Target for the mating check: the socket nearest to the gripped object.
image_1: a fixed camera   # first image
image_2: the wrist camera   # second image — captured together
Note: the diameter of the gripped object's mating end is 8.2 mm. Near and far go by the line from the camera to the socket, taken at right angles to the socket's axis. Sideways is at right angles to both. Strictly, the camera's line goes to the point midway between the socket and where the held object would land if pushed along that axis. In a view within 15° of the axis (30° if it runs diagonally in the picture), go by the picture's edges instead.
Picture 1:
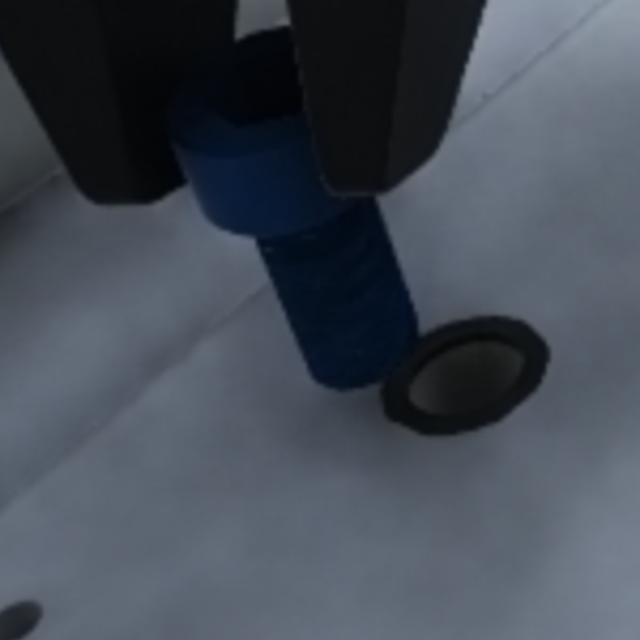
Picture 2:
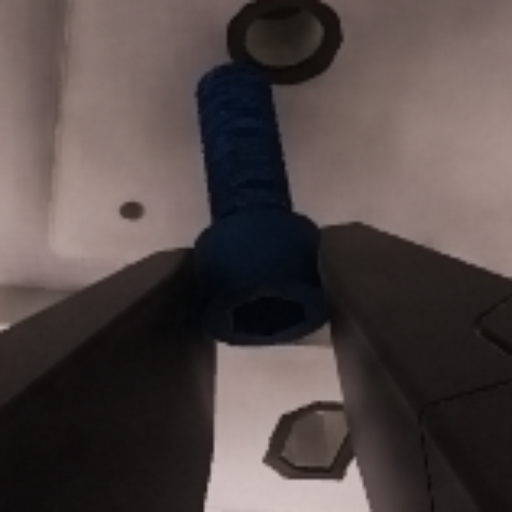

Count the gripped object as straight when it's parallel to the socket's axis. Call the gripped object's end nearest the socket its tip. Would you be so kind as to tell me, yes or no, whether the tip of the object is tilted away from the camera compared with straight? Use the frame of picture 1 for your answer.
Yes
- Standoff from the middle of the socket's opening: 4 mm

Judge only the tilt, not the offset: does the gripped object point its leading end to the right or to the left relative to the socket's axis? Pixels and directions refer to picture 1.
Right

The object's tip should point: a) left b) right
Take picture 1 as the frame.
a
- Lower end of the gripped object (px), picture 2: (232, 88)
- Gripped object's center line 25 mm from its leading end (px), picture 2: (263, 288)
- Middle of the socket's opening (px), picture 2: (284, 40)
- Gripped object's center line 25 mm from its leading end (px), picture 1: (278, 117)
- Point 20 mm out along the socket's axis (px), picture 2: (306, 164)
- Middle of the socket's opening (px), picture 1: (465, 372)
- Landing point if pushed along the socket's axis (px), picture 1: (376, 391)
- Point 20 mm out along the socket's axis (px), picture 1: (421, 164)
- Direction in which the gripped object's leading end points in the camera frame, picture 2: [-0.08, -0.79, 0.61]
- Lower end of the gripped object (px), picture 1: (365, 348)
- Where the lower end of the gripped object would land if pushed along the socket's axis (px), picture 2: (230, 64)

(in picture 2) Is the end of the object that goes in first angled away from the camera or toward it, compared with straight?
toward

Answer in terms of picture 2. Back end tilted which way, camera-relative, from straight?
Away from the camera.
